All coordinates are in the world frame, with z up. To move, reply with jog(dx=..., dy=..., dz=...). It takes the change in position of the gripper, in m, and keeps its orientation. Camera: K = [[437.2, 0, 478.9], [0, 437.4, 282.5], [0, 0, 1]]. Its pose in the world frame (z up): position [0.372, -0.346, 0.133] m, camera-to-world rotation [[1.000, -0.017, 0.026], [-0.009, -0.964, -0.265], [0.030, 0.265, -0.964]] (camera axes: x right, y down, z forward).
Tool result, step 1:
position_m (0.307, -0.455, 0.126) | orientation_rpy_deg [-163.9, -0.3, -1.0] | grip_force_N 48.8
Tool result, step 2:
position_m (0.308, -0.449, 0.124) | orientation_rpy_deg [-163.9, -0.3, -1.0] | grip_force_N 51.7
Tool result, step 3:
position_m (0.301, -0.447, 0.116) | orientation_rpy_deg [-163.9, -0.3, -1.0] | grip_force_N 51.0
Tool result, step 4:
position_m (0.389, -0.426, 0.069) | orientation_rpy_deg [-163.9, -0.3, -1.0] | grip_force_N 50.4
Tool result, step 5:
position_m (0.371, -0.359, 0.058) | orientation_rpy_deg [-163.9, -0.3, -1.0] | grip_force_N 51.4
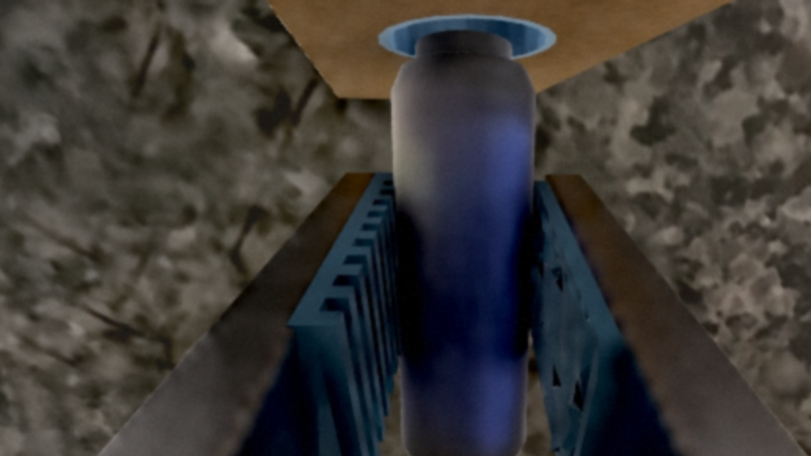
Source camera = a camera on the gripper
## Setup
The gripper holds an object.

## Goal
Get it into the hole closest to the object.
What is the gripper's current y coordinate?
-0.359 m

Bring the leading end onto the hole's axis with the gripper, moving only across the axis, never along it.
jog(dx=0.001, dy=0.000, dz=0.000)
